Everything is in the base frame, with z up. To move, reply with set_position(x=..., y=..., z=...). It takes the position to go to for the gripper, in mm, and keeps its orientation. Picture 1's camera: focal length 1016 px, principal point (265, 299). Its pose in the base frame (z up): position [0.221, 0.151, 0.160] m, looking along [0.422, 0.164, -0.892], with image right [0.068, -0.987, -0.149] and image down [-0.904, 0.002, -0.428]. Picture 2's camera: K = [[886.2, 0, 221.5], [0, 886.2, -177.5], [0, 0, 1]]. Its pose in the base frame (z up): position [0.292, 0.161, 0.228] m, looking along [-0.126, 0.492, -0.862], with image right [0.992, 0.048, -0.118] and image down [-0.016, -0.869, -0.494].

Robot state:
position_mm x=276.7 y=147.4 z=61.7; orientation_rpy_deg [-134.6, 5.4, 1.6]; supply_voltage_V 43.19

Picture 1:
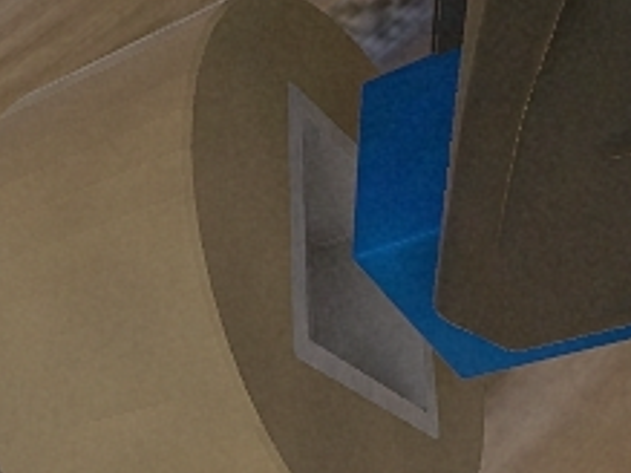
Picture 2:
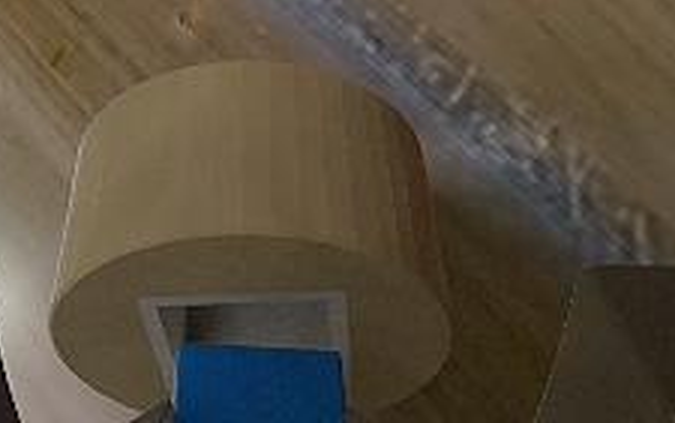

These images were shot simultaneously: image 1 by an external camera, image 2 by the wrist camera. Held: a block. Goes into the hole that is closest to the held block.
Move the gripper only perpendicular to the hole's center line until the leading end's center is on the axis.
set_position(x=276.2, y=145.8, z=58.5)
